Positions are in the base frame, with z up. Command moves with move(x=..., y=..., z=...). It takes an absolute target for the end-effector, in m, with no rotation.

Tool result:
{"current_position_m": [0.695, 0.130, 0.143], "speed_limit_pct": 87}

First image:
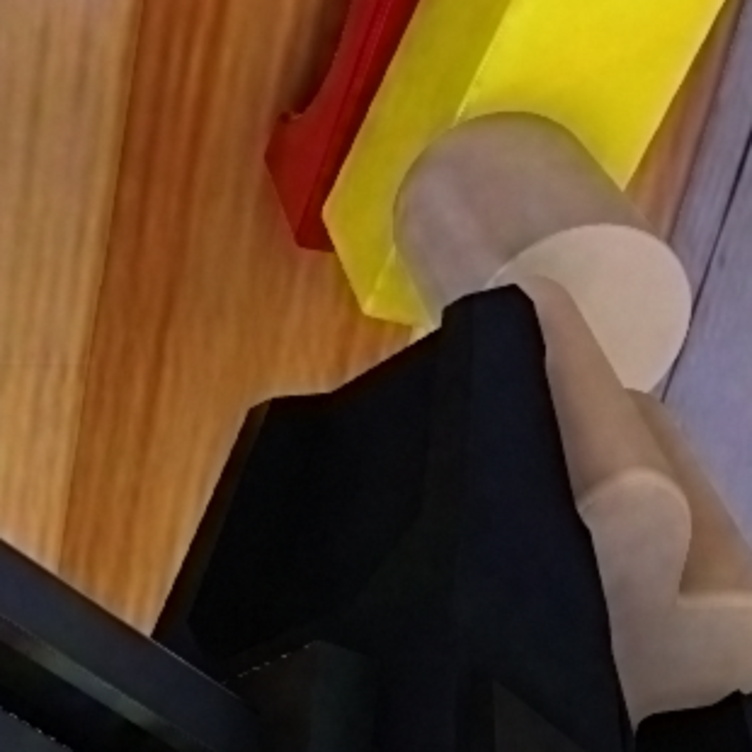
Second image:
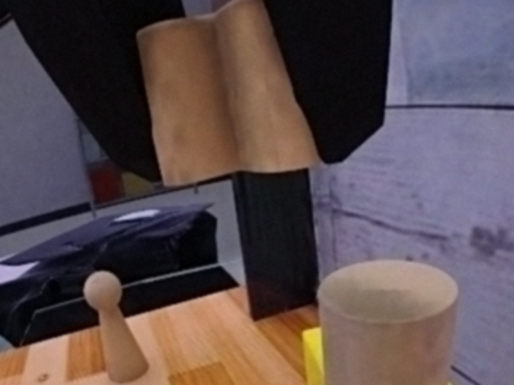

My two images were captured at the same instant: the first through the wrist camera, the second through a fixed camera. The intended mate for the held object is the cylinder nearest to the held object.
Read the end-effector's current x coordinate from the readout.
0.695

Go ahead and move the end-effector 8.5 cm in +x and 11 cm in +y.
move(x=0.780, y=0.240, z=0.143)

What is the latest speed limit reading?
87%

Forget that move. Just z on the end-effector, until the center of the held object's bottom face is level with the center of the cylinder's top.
move(x=0.695, y=0.130, z=0.116)
